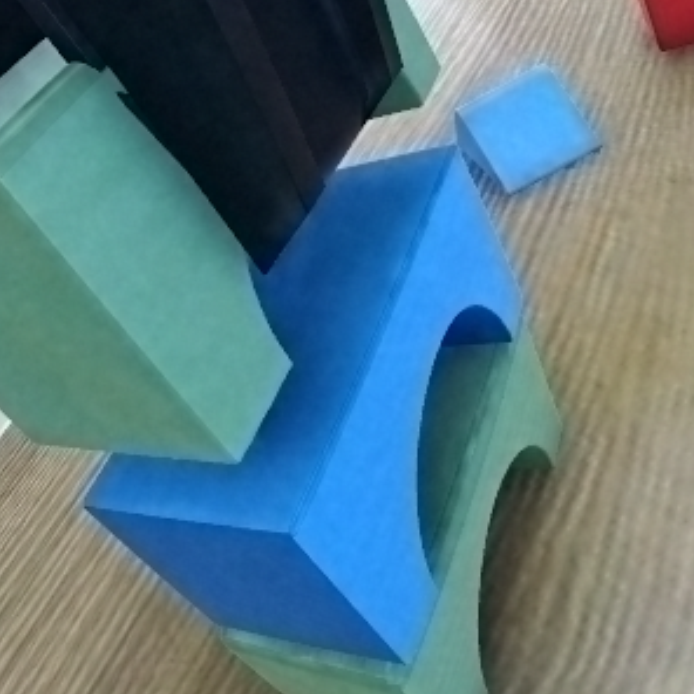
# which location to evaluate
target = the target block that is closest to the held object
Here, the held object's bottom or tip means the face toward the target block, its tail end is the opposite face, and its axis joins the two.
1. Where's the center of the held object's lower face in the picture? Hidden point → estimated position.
(259, 235)
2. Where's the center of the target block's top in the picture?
(285, 303)
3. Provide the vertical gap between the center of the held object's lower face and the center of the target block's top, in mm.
8.6
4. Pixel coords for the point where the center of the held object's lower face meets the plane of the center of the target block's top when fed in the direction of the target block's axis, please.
(295, 290)
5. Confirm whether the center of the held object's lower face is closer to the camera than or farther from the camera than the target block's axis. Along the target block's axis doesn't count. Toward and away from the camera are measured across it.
Farther
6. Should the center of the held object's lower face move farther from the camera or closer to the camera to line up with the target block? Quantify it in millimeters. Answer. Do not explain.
1.2 mm closer
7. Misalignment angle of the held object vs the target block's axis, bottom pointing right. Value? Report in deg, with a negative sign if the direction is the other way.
1
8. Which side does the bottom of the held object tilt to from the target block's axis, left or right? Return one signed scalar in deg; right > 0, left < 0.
1
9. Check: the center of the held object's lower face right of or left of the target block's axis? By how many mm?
1.8 mm right
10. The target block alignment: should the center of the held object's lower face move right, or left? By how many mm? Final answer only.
1.8 mm left
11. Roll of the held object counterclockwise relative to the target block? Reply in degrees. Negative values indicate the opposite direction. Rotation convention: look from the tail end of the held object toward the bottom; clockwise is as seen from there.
-2
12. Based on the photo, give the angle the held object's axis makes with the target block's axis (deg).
1
